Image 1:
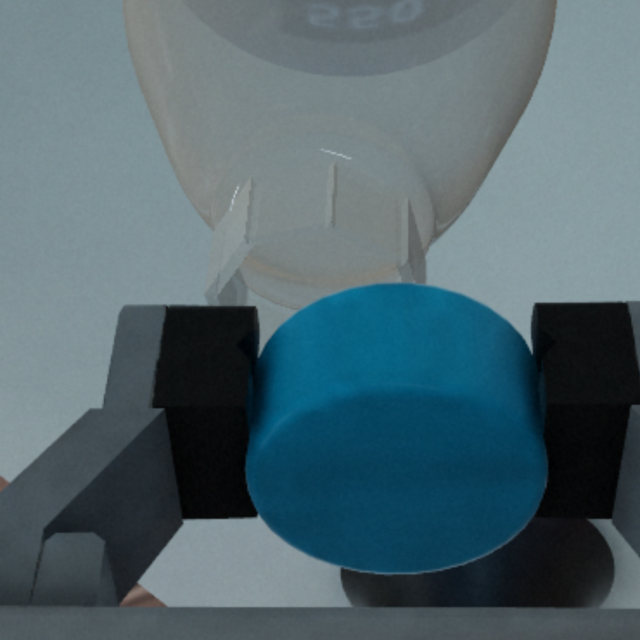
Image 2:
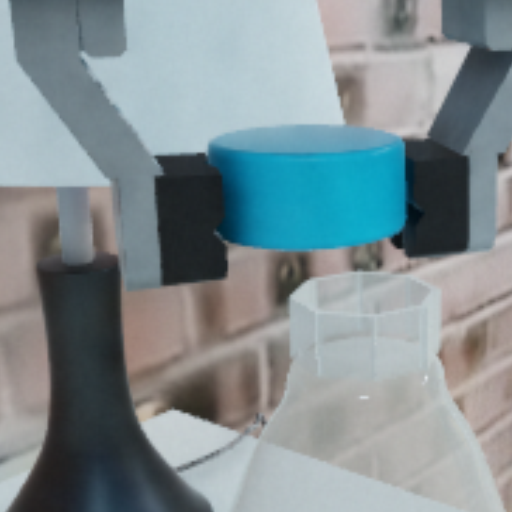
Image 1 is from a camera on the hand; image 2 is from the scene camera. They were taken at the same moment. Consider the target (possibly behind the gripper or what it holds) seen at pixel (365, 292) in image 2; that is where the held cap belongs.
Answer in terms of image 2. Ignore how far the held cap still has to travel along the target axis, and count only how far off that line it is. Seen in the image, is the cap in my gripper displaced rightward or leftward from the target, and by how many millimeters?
Leftward, 8.9 mm

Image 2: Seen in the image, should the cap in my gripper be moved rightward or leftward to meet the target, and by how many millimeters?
Rightward, 8.9 mm

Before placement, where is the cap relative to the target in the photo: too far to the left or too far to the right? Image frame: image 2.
It's too far to the left.

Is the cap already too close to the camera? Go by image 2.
Yes

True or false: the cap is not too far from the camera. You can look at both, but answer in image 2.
True
